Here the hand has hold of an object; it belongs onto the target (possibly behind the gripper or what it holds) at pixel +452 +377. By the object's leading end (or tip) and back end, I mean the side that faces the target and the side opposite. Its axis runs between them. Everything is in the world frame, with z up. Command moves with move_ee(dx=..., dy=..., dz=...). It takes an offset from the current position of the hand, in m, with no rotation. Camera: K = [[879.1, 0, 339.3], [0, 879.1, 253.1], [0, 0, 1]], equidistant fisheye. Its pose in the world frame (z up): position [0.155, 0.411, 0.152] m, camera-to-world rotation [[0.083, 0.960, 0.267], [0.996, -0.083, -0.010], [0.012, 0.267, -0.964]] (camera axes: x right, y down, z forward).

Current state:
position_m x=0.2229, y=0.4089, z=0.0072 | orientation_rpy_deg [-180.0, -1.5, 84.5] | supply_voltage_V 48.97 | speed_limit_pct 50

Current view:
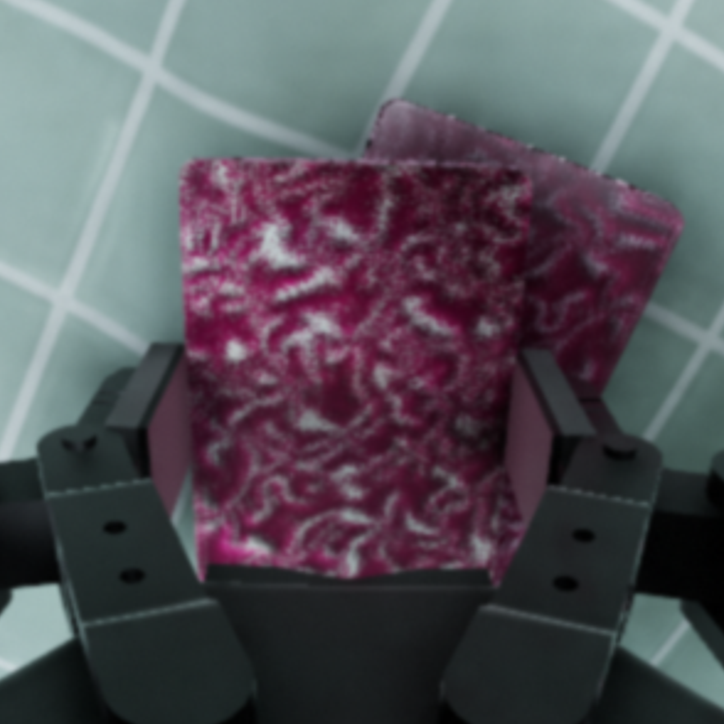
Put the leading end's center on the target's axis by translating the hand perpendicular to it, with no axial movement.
move_ee(dx=-0.0015, dy=0.0193, dz=0.0000)

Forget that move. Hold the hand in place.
move_ee(dx=0.0000, dy=0.0000, dz=0.0000)
